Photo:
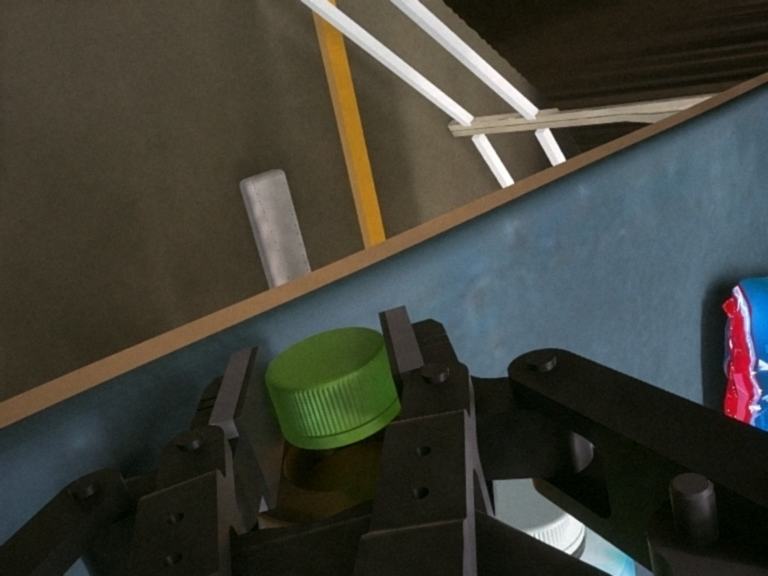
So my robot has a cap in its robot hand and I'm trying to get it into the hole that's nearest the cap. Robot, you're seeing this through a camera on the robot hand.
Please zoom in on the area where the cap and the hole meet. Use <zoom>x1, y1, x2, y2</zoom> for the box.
<zoom>280, 310, 490, 520</zoom>
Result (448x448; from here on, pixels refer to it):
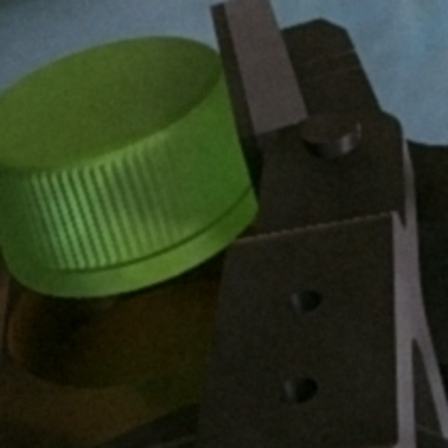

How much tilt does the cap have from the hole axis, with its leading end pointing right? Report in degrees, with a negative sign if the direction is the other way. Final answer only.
1

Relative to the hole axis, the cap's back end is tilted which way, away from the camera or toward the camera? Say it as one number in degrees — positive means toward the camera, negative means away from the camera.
-1

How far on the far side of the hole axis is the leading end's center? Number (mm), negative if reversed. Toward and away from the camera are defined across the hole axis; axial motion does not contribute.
6.7

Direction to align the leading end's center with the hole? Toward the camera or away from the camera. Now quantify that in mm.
toward, 6.7 mm
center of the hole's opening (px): (143, 294)
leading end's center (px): (135, 216)
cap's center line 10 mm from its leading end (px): (110, 140)
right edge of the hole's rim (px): (277, 247)
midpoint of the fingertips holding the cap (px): (109, 138)
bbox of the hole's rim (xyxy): [8, 214, 281, 387]
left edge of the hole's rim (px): (7, 341)
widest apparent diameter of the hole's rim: 285 px
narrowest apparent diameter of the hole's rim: 153 px
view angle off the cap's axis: 62 degrees
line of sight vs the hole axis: 58 degrees
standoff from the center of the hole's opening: 5.6 mm
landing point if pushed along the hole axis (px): (149, 258)
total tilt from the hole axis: 1 degree
